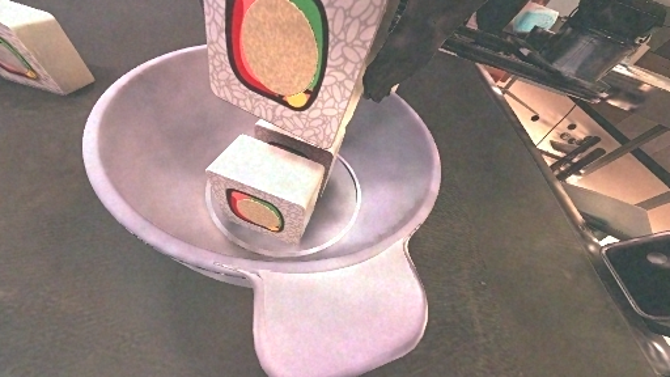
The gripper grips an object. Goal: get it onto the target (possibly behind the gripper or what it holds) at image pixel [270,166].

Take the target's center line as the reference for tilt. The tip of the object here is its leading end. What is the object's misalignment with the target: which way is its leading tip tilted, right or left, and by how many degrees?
Left, 7 degrees
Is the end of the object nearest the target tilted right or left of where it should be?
left
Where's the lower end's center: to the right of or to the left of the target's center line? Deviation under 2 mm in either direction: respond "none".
Right
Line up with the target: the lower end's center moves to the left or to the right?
Left
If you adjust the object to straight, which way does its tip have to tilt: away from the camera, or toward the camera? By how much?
Away from the camera, 5 degrees
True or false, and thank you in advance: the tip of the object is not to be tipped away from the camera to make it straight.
False
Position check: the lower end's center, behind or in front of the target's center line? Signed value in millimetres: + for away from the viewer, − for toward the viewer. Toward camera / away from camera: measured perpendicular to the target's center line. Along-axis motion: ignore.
13.9
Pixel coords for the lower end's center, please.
x=291, y=138
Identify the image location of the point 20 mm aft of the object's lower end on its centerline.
x=302, y=90
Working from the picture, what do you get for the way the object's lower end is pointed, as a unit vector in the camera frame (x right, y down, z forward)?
[-0.32, 0.66, 0.68]
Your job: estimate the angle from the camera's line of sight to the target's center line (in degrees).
42
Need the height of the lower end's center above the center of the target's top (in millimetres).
2.1
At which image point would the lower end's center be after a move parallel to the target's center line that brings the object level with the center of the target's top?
x=291, y=142
